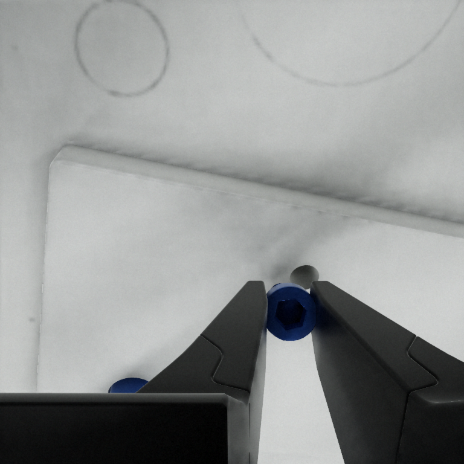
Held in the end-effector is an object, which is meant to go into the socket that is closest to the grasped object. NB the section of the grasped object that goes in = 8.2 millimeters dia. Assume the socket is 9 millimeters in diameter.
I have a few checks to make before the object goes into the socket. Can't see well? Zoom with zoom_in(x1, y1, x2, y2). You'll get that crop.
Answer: zoom_in(190, 230, 360, 400)
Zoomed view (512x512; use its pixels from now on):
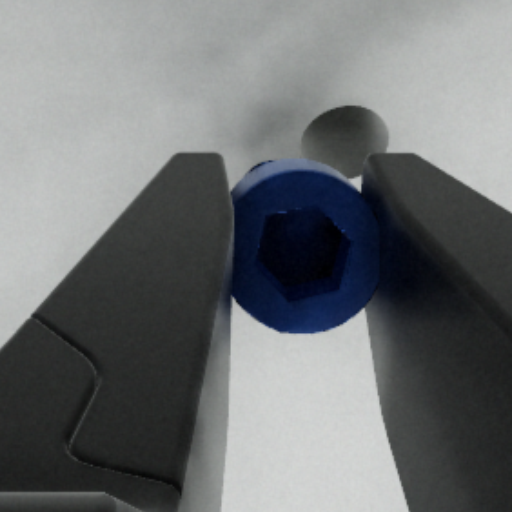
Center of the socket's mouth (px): (344, 144)
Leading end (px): (276, 200)
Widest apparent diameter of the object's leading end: 85 px
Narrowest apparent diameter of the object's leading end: 82 px
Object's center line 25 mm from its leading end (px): (298, 243)
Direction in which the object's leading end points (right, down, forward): [0.04, 0.01, 1.00]
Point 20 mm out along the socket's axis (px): (397, 275)
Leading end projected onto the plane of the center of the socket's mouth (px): (266, 167)
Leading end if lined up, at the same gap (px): (357, 176)
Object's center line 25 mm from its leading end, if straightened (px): (333, 388)

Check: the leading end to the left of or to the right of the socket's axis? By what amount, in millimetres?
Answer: Left, 8.3 mm

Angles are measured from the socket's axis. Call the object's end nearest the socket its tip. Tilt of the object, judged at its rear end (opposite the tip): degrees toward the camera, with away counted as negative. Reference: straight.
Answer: 30°

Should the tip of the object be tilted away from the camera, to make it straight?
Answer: No
